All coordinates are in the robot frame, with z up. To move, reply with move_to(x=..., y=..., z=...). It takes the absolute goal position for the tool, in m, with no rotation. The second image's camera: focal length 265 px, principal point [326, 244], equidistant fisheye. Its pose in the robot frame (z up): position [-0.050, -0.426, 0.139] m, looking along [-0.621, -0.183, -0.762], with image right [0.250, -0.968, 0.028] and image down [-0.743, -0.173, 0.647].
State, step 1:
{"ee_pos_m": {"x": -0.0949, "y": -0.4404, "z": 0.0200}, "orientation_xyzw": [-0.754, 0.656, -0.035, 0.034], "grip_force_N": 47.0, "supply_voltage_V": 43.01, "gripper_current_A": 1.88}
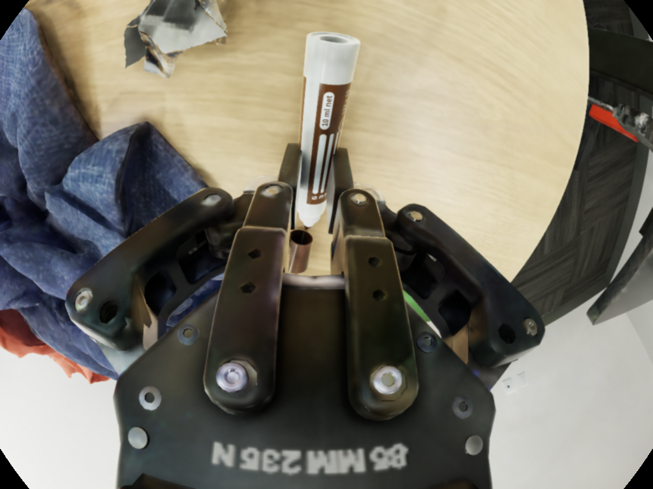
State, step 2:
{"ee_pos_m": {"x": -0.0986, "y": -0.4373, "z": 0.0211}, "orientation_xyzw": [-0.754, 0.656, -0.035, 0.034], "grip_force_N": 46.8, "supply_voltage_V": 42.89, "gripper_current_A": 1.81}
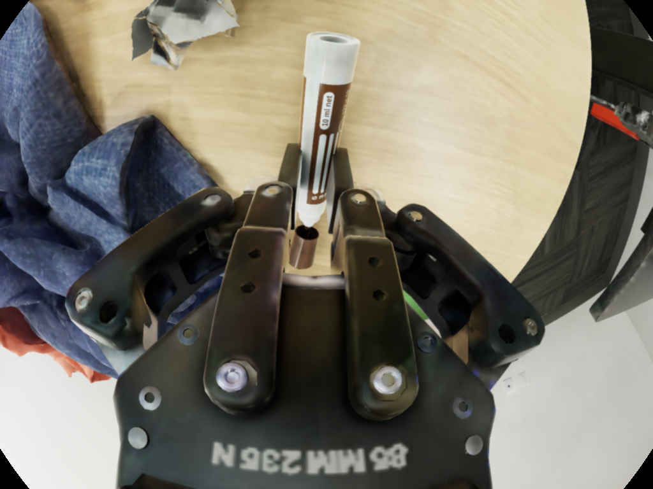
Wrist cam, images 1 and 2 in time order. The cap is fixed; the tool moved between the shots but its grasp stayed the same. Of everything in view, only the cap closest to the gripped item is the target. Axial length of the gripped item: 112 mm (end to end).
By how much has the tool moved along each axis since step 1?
{"x": -0.0037, "y": 0.0031, "z": 0.0011}

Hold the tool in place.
move_to(x=-0.0986, y=-0.4373, z=0.0211)

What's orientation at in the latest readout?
[-0.754, 0.656, -0.035, 0.034]
